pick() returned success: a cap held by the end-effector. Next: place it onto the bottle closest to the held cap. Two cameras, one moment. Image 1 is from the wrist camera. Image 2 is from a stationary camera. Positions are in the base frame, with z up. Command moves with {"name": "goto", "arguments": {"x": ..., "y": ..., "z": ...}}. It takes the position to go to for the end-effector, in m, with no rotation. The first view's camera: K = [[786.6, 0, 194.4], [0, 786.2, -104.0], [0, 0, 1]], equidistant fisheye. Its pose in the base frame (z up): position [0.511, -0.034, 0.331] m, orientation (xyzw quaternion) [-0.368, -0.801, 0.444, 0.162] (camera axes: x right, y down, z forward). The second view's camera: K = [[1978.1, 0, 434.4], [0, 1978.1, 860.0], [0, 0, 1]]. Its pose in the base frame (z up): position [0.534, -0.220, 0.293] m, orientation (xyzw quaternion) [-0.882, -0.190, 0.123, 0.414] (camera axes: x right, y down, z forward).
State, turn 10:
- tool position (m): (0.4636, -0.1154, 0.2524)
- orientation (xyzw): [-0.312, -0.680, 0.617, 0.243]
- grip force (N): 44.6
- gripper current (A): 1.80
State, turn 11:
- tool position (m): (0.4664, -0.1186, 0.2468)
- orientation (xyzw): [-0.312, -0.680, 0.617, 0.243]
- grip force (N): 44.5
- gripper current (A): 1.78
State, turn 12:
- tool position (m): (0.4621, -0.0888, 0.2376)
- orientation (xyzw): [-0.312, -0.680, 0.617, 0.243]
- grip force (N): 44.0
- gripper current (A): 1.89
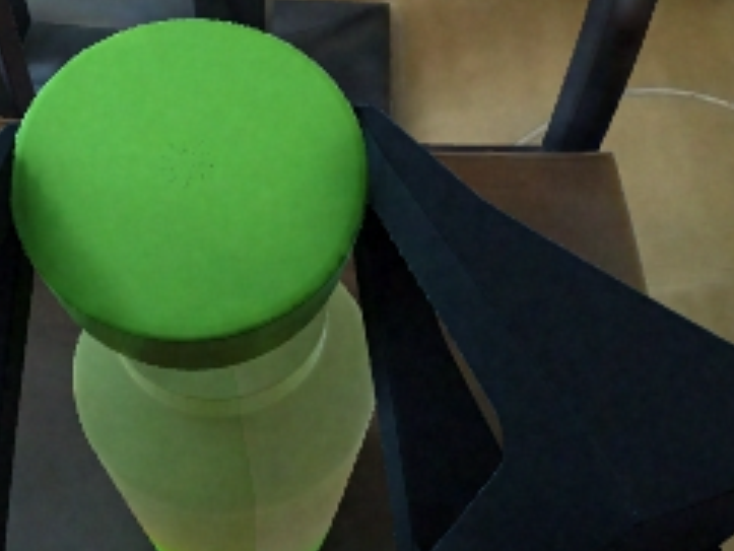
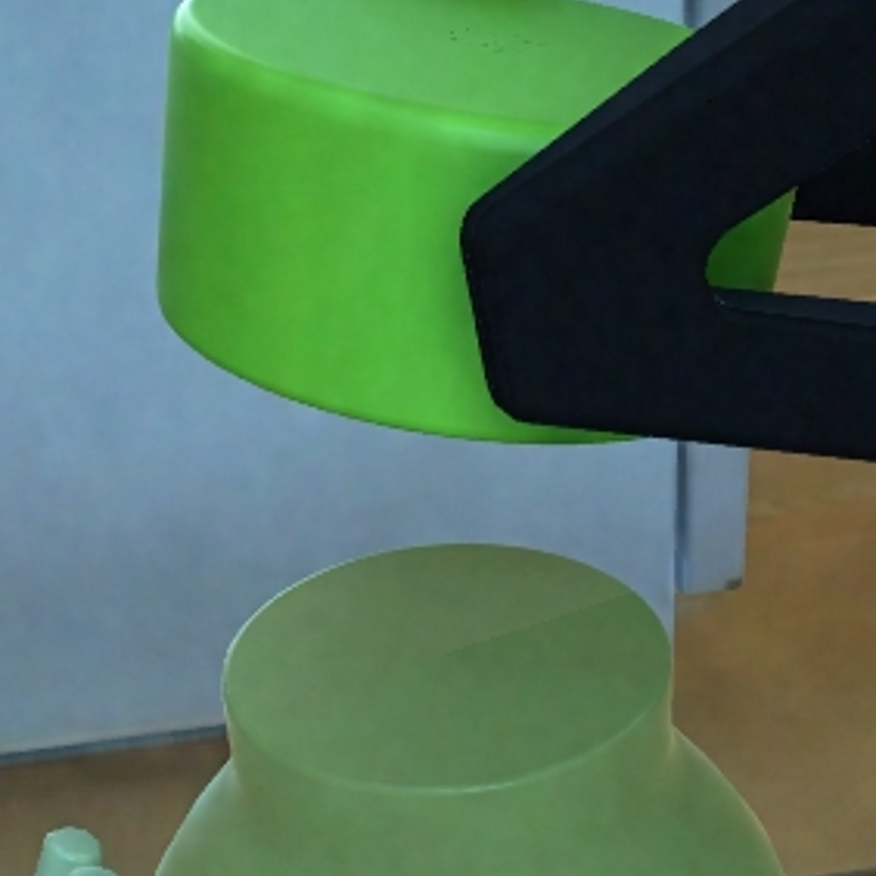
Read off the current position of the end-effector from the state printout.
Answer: (0.4621, -0.0888, 0.2376)

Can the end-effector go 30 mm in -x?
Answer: {"name": "goto", "arguments": {"x": 0.4321, "y": -0.0888, "z": 0.2376}}

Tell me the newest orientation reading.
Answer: [-0.312, -0.680, 0.617, 0.243]

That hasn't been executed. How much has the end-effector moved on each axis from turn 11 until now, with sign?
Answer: (-0.0043, 0.0298, -0.0092)

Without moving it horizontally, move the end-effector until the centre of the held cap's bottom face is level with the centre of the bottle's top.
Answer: {"name": "goto", "arguments": {"x": 0.4621, "y": -0.0888, "z": 0.2057}}
